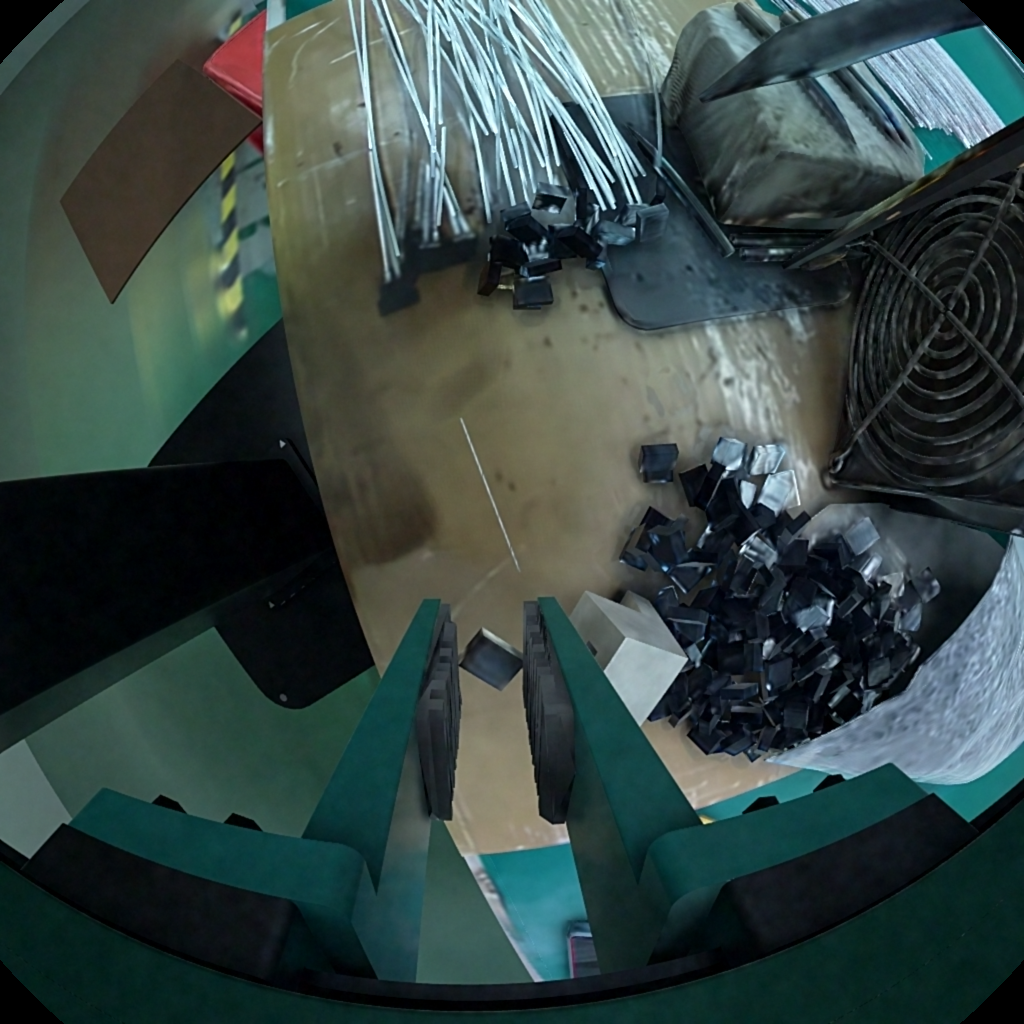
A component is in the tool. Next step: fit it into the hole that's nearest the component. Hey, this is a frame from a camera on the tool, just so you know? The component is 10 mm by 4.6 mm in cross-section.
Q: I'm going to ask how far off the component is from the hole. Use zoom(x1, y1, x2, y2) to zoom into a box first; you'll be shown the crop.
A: zoom(360, 590, 600, 830)
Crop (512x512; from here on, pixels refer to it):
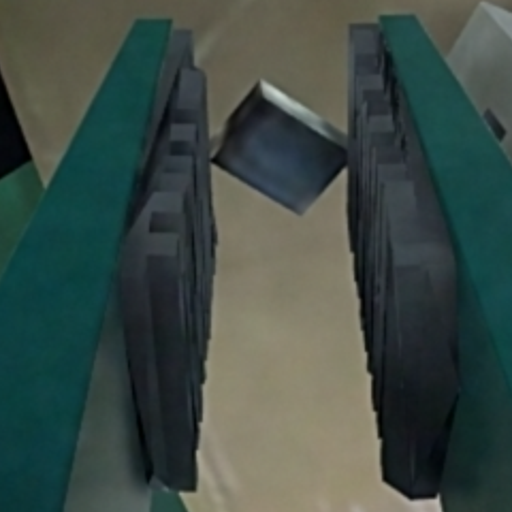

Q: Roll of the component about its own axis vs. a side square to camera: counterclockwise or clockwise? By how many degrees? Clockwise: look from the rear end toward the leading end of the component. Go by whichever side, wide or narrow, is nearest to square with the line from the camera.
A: Clockwise, 21°

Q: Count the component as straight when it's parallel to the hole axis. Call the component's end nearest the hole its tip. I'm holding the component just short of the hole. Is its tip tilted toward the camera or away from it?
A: Toward the camera.

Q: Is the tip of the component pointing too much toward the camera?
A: Yes

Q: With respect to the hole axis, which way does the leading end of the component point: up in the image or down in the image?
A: Down

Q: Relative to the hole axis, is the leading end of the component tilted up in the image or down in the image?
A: Down

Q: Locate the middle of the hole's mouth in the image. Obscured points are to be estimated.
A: [473, 155]

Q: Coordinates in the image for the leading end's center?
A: [325, 176]

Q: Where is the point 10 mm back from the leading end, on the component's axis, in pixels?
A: [256, 133]

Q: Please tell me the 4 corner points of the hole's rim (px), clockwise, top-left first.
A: [488, 107], [507, 132], [459, 204], [442, 177]

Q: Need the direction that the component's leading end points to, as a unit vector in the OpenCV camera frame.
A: [0.78, 0.59, 0.22]

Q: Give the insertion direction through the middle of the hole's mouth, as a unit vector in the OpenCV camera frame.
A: [0.85, 0.40, 0.35]

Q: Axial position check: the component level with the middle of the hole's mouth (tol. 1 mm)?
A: No

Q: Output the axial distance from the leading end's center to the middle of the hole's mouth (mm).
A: 18.9 mm

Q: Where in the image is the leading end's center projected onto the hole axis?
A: [347, 115]

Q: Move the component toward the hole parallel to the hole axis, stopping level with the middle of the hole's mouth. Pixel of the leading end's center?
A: [454, 213]
